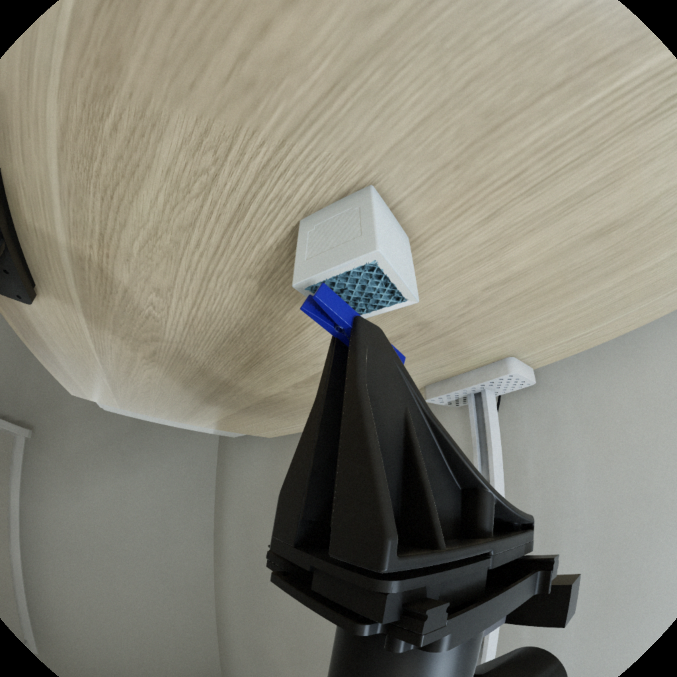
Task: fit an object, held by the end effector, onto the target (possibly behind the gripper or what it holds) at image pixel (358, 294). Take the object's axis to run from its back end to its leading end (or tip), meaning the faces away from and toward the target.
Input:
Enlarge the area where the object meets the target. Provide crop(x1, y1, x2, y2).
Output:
crop(230, 160, 490, 420)
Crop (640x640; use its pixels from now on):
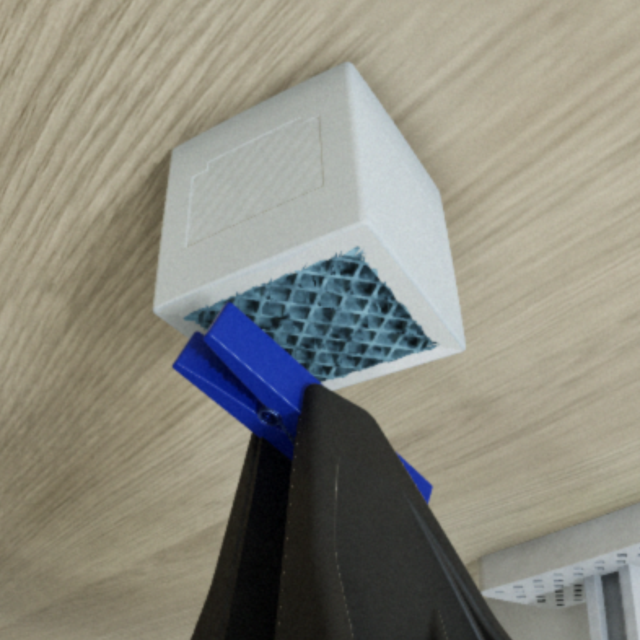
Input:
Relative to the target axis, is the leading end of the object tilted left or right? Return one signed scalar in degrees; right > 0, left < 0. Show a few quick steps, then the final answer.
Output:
Leading end at (320, 409)
10 mm back along its center line: (300, 456)
If it were straight, that would be at (322, 468)
The difference has a component of 21.3 px left
At about 6.77 px/mm, that's 21.3 / 6.77 = 3.1 mm
Its back end leans asin(3.1 / 10) = 18° that way, so its leading end points right
=> 18
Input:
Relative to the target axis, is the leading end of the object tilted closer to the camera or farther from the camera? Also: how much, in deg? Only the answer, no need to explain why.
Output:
16° farther
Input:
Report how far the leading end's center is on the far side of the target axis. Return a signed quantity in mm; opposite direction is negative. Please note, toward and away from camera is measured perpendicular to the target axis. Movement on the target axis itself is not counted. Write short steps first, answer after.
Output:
Leading end at (320, 409), target at (316, 330)
Gap along the axis ≈ 14.7 mm
Pushed straight on, it lands at (318, 330)
Its miss has a component of 0.6 px farther from the camera
Scale that way ≈ 3.41 px/mm
Offset = 0.6 / 3.41 = 0.2 mm
=> 0.2
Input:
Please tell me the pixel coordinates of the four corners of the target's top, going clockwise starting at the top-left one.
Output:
(147, 310), (368, 218), (470, 351), (280, 408)
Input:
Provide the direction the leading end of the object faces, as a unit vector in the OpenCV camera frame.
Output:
[0.34, -0.71, 0.61]
